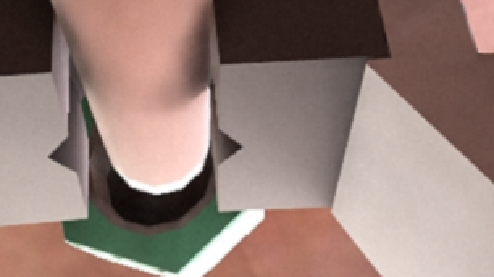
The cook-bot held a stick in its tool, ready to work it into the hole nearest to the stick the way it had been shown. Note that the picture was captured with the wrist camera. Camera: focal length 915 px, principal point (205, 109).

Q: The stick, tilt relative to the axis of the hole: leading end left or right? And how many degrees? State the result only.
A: left, 5 degrees
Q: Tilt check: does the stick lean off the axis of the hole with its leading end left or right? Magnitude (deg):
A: left, 5 degrees
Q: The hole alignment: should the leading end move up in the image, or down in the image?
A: up
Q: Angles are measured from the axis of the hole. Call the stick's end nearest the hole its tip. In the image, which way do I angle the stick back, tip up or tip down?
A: Tip down
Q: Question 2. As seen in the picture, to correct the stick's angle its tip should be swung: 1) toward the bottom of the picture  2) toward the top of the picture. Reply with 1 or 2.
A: 1
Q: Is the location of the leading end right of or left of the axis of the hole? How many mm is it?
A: right, 3.2 mm
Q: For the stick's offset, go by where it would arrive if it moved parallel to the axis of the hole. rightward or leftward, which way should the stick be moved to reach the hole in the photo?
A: leftward
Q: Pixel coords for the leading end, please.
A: (159, 142)
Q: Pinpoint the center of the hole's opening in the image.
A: (151, 160)
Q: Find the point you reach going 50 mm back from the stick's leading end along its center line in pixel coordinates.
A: (134, 51)
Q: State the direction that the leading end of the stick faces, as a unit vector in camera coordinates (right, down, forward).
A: [-0.02, 0.15, 0.99]
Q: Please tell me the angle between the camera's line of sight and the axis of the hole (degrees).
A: 13 degrees
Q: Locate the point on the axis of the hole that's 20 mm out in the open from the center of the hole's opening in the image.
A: (129, 129)
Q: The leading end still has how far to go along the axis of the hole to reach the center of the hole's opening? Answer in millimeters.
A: Can't tell exactly when looking along the axis: probably 8 to 21 mm. A side view would help.
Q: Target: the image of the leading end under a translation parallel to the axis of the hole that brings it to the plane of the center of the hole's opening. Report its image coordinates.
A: (174, 169)
